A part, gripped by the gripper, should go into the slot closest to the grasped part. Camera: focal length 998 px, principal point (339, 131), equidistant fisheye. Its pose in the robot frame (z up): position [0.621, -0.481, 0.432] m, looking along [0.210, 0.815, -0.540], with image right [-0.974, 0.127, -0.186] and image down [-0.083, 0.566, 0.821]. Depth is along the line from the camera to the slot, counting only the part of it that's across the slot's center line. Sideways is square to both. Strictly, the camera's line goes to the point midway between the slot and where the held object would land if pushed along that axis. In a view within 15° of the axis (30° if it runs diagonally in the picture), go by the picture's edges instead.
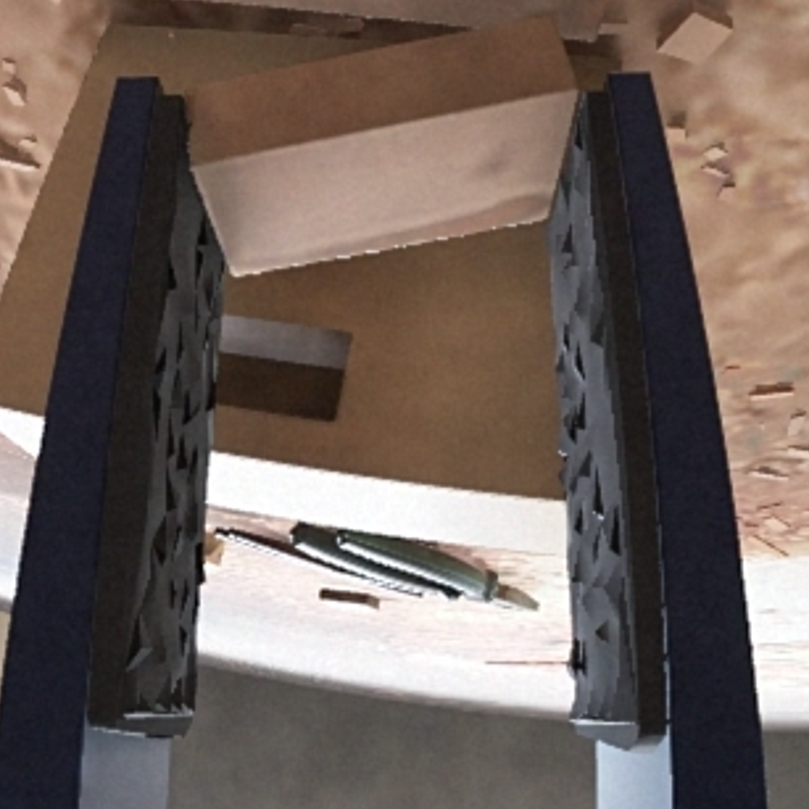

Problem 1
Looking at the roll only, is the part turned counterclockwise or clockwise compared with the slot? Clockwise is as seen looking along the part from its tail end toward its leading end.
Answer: counterclockwise
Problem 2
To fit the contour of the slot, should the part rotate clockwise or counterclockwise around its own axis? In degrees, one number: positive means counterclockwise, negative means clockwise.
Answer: -19.5
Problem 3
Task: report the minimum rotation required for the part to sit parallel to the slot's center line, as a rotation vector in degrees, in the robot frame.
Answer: [3, 0, 1]
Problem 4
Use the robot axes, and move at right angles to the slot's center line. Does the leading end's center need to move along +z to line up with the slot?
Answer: yes
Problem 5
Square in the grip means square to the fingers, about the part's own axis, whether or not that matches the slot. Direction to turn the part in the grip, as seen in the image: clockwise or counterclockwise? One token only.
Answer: clockwise
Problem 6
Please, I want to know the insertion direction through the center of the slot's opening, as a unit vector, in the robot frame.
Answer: [0.00, 1.00, 0.00]
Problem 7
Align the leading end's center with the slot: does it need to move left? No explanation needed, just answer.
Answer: yes
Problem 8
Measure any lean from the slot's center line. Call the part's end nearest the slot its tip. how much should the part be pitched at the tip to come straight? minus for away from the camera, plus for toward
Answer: +3.1°
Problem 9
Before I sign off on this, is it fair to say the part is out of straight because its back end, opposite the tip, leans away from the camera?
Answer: No
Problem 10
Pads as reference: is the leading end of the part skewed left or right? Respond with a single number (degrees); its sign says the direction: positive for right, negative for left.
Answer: 3.7
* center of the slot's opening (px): (200, 355)
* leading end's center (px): (386, 217)
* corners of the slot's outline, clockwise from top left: (82, 292), (353, 332), (335, 422), (56, 374)
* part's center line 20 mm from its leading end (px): (366, 113)
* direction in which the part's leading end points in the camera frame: [0.12, 0.52, 0.85]
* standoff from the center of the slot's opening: 25.9 mm
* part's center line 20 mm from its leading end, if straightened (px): (365, 103)
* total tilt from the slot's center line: 3.3°
